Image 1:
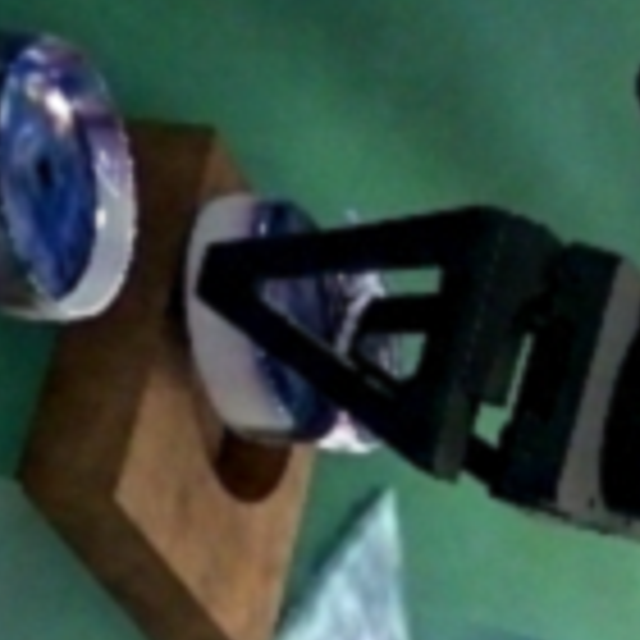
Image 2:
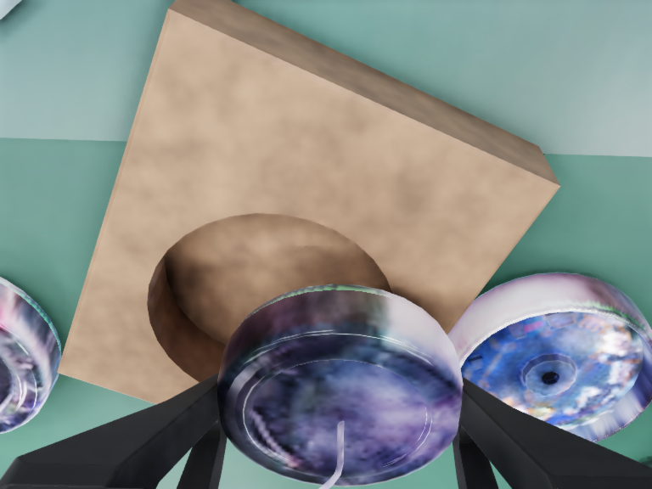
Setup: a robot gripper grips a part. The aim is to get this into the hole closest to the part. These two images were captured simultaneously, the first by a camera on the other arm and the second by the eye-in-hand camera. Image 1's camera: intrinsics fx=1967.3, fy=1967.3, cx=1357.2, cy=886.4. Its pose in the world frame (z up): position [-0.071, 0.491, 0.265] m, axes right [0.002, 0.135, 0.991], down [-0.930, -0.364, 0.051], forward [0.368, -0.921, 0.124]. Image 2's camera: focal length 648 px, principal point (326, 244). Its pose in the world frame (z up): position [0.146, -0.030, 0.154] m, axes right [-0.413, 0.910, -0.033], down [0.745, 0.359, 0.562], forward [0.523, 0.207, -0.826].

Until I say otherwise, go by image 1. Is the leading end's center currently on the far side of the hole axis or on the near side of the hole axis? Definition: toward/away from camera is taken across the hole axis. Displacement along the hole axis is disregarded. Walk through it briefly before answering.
Image 1: leading end at (239, 321), hole at (247, 381)
Image 2: leading end at (340, 368), hole at (271, 319)
Let g be the gap along the axis, d the offset away from image 1's camera, and s the offset downward in image 1
s ≈ -15.7 mm
In image 1 it looks -1.4 mm out along the axis: 0.92 g + 0.38 d + 0.01 s = -1.4
In image 2 it looks 20.6 mm across the axis (right is positive): -0.94 d - 0.34 s = 20.6
Solving: g = 5.4 mm, d = -16.2 mm
Answer: near side
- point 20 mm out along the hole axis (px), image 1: (323, 387)
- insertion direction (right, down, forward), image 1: [-0.99, -0.05, -0.12]
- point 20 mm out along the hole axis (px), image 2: (263, 372)
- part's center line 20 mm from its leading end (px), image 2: (338, 429)
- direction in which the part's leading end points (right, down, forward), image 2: [0.03, -0.61, 0.79]
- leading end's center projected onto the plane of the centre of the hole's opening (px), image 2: (340, 354)
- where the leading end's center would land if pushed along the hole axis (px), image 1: (218, 319)
